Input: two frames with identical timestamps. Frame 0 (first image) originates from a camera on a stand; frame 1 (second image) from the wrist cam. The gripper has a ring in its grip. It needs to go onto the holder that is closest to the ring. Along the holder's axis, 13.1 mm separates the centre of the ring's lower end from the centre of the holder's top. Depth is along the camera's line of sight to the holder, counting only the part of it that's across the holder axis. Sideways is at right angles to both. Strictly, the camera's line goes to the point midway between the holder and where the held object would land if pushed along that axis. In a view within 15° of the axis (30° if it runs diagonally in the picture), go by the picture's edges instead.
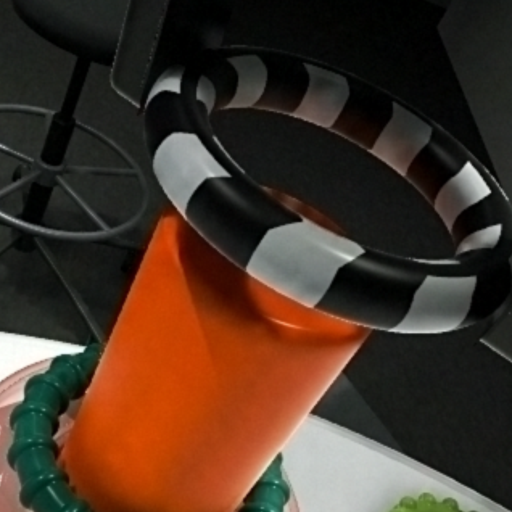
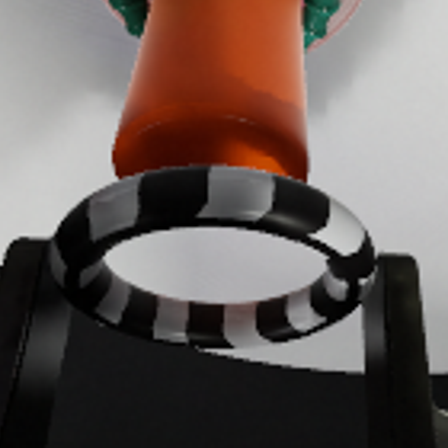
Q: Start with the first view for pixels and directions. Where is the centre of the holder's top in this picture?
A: (280, 246)

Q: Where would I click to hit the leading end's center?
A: (319, 203)

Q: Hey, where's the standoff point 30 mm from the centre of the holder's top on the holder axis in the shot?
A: (369, 91)

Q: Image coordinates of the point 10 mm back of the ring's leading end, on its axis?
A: (351, 150)

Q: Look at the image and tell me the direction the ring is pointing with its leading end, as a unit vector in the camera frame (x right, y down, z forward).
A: [-0.33, 0.69, 0.64]

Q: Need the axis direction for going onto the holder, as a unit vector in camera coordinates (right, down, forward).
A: [-0.33, 0.70, 0.64]

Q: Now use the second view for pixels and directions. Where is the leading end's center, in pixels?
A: (220, 248)

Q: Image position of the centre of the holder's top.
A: (211, 180)

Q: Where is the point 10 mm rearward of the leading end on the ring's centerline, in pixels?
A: (217, 295)

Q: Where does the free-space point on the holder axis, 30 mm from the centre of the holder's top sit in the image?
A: (196, 320)

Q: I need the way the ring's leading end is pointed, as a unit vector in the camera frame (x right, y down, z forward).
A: [-0.02, -0.76, 0.64]

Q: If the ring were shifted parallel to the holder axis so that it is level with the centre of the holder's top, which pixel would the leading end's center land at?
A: (225, 193)

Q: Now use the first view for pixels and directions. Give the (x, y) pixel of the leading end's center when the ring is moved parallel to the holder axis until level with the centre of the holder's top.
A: (282, 265)

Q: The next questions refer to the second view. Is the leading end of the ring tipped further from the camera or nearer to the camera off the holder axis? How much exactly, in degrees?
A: 0 degrees

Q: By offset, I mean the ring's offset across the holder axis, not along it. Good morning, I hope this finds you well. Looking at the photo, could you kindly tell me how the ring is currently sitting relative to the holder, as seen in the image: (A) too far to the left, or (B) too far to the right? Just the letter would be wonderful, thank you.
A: B

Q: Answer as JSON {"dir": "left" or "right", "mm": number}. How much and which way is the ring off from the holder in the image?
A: {"dir": "right", "mm": 3}

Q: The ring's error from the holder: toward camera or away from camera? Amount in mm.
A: Away from camera, 4 mm.

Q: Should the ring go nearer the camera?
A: Yes

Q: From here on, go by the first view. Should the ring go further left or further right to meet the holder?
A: left

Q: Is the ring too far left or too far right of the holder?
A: right
